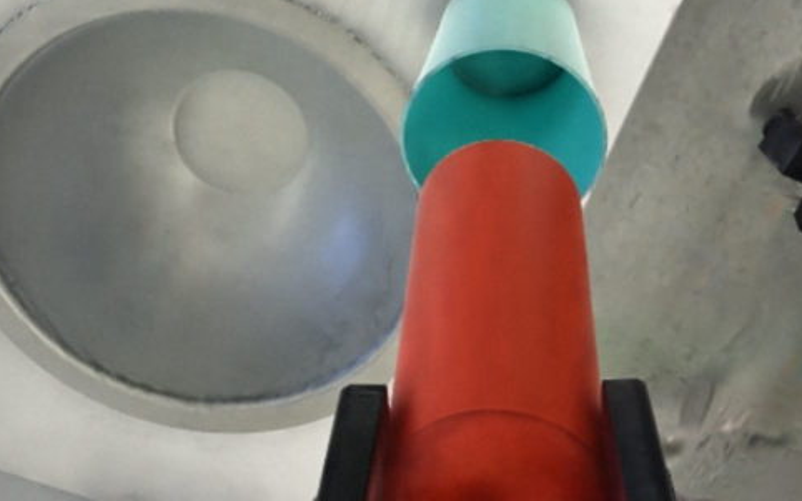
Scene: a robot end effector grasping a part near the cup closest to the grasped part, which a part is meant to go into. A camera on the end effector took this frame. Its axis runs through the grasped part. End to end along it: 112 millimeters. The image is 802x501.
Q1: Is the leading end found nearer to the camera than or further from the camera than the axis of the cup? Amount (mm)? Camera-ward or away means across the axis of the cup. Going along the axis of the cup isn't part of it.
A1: 1.1 mm nearer

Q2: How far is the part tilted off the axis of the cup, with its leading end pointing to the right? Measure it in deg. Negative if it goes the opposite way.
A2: -1

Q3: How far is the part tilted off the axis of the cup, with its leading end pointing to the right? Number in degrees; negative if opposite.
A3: -1

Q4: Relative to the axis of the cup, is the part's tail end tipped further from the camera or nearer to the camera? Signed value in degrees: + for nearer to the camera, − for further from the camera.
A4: -2
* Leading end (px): (499, 207)
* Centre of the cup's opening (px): (502, 141)
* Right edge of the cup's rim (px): (603, 147)
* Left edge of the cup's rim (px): (403, 136)
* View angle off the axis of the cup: 27°
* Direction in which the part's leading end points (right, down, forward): [0.07, -0.45, 0.89]
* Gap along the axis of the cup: 32.7 mm
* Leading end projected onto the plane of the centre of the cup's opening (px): (503, 137)
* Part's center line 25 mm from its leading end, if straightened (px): (496, 273)
